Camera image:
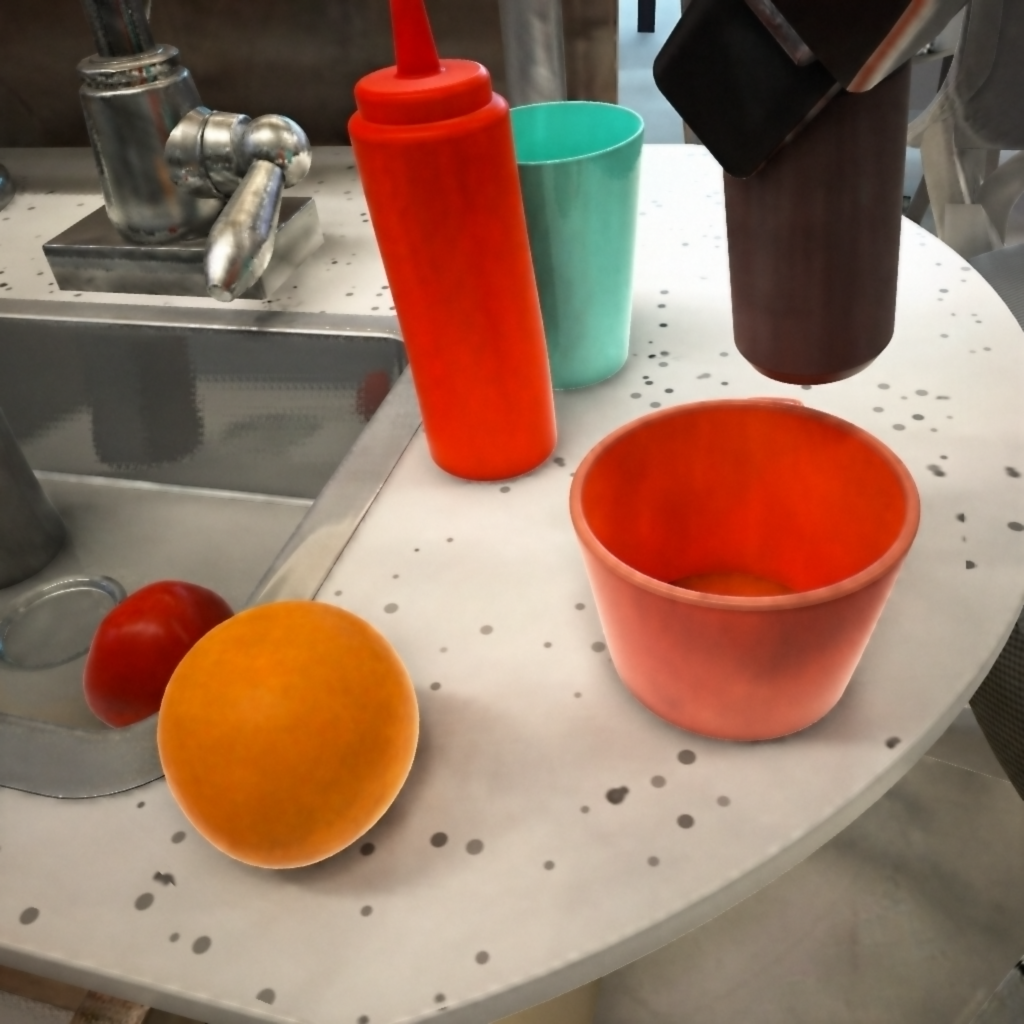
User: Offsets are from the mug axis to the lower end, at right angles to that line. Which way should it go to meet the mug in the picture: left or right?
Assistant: Left
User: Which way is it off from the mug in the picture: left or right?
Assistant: Right
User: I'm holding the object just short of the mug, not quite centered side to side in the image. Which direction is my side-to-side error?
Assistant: Rightward.
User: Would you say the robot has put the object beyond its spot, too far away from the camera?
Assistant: Yes
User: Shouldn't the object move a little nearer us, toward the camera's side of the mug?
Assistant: Yes
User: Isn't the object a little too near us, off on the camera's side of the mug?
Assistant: No
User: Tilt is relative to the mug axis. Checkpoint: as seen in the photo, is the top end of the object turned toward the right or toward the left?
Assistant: left
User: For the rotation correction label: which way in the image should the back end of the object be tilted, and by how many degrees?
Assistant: Right, 5.7°
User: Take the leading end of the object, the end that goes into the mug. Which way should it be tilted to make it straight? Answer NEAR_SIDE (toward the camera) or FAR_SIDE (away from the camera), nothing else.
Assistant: NEAR_SIDE
